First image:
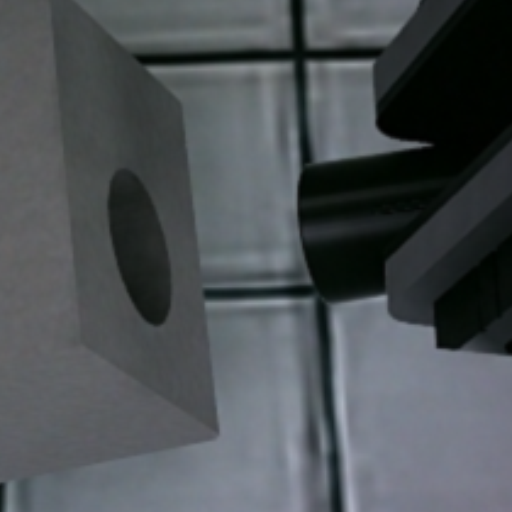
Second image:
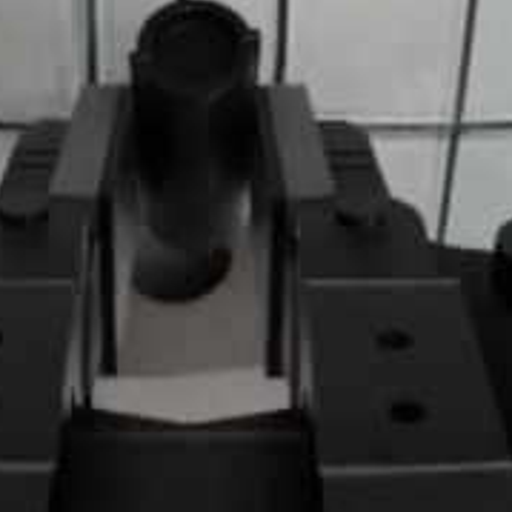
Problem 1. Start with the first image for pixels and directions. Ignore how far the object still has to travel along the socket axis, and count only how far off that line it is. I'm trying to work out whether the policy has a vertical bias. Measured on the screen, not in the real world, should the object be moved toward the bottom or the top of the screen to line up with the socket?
Top

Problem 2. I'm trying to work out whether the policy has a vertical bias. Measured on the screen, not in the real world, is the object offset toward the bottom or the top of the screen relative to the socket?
Bottom

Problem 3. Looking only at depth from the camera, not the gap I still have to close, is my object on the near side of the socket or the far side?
It's on the near side.

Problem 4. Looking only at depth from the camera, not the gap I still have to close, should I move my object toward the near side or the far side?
Toward the far side.

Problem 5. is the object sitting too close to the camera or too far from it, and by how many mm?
too close to the camera, 3.7 mm

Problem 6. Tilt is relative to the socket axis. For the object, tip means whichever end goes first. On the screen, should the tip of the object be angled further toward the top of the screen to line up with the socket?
No
